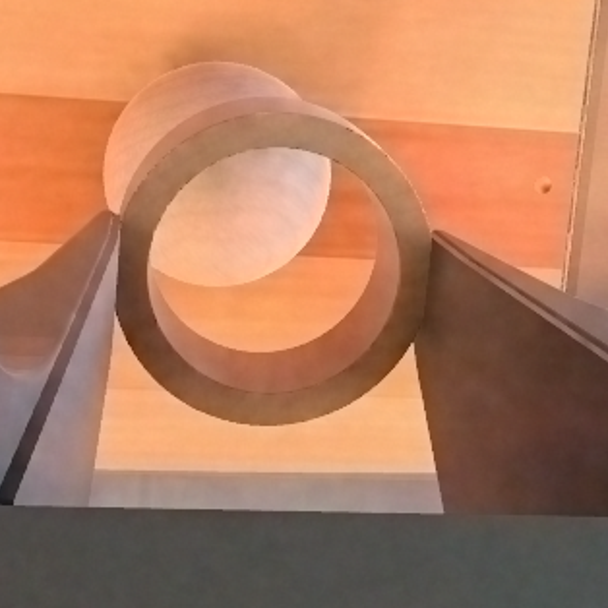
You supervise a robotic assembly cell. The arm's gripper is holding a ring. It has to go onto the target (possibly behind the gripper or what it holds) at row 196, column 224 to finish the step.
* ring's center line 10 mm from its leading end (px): (271,261)
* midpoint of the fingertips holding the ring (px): (263,243)
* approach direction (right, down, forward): [-0.14, -0.15, 0.98]
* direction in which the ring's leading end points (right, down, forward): [-0.13, -0.15, 0.98]
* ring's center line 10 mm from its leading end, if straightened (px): (272,260)
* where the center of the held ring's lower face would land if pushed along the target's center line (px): (247,197)

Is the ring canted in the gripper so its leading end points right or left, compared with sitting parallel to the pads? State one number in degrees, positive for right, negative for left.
0.2

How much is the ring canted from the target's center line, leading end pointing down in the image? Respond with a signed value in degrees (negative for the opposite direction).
-0.2

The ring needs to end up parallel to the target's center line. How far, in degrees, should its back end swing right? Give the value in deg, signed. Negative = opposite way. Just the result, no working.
0.5

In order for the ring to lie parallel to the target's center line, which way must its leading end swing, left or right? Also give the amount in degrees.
left, 0.5°
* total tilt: 0.5°
